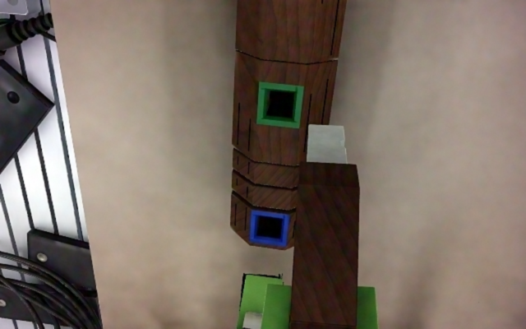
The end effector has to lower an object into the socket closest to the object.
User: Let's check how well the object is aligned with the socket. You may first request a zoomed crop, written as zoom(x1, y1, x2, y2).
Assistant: zoom(260, 30, 450, 220)
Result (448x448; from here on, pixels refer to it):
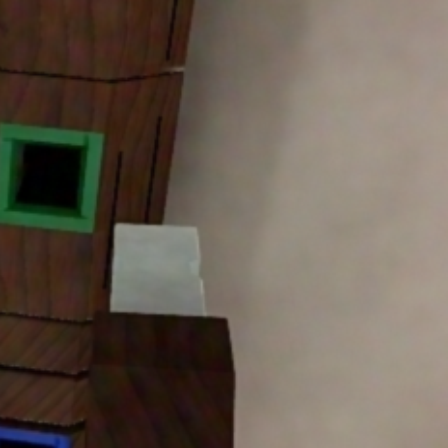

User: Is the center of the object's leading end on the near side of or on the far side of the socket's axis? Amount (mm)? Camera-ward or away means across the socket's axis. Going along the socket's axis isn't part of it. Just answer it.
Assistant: Near side, 8.7 mm

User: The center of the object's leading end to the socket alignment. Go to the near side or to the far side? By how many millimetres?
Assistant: Far side, 8.7 mm

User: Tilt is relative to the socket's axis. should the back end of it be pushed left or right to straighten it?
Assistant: left

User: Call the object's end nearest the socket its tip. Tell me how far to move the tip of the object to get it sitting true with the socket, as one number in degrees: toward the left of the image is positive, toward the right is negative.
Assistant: -2°

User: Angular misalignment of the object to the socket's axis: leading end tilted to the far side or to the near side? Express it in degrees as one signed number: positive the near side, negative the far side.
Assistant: 5

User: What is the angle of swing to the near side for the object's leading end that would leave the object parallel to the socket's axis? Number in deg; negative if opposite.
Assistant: -5

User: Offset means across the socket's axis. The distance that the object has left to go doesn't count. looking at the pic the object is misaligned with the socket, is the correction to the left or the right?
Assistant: to the left

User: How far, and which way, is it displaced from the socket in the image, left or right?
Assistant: 20.3 mm right

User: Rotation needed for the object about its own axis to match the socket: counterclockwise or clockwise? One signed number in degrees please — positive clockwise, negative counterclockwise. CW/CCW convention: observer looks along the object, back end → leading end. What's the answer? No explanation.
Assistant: 4
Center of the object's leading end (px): [153, 250]
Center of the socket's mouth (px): [46, 179]
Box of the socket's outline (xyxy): [9, 141, 85, 215]
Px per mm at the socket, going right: 4.9
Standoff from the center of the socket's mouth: 50.3 mm
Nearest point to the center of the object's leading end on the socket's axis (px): [15, 280]
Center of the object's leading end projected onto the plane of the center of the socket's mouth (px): [154, 153]
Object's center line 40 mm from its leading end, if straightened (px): [151, 379]
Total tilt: 5 degrees
